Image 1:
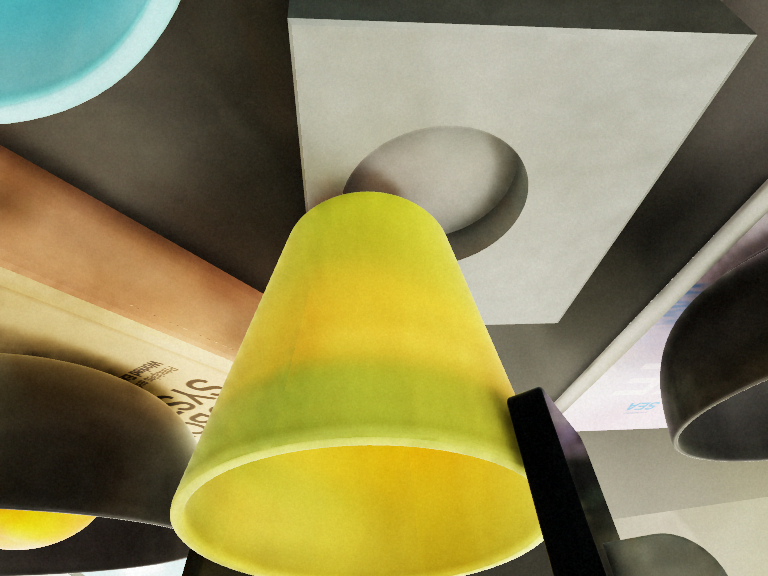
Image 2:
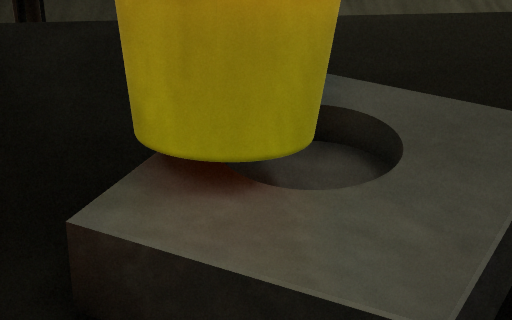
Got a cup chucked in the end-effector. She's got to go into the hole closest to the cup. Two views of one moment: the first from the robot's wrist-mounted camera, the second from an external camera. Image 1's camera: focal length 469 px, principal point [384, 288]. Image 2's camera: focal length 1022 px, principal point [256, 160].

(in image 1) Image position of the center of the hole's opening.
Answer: [433, 207]

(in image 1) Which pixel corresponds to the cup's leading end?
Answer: [368, 260]

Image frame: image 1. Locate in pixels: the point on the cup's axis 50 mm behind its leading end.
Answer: [367, 384]

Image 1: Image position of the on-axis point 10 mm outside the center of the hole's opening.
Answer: [438, 230]

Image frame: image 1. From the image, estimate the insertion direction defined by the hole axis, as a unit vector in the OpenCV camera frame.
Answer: [-0.07, -0.81, 0.58]

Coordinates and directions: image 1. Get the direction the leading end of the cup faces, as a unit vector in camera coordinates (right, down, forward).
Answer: [-0.02, -0.69, 0.72]

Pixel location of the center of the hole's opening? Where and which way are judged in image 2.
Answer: [309, 143]

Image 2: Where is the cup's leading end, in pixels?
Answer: [224, 137]

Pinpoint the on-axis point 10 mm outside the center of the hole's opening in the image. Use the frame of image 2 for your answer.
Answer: [310, 115]

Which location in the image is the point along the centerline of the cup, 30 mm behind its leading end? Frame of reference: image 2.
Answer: [227, 40]

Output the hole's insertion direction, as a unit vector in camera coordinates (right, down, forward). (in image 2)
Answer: [0.00, 0.88, 0.47]

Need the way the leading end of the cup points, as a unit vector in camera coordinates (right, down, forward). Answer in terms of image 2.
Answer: [-0.03, 0.95, 0.30]

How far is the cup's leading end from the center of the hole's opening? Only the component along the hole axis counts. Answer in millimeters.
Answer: 6 mm

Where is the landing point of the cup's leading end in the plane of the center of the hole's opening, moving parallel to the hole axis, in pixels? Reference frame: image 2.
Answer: [224, 154]

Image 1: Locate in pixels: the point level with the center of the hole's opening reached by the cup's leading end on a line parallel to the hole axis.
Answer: [367, 247]

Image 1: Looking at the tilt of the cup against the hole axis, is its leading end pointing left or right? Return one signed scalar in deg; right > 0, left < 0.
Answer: 1

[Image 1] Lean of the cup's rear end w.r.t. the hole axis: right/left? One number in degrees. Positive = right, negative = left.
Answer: -1

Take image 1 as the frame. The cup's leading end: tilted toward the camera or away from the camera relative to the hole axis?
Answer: Away

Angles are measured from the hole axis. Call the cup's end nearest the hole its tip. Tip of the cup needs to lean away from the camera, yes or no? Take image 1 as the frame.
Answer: No

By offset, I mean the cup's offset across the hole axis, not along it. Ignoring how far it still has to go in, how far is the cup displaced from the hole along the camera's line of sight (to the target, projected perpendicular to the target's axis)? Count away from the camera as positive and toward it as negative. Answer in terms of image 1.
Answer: +15 mm

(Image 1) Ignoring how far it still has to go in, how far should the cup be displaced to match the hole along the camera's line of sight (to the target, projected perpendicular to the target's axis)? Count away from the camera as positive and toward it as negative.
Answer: -15 mm
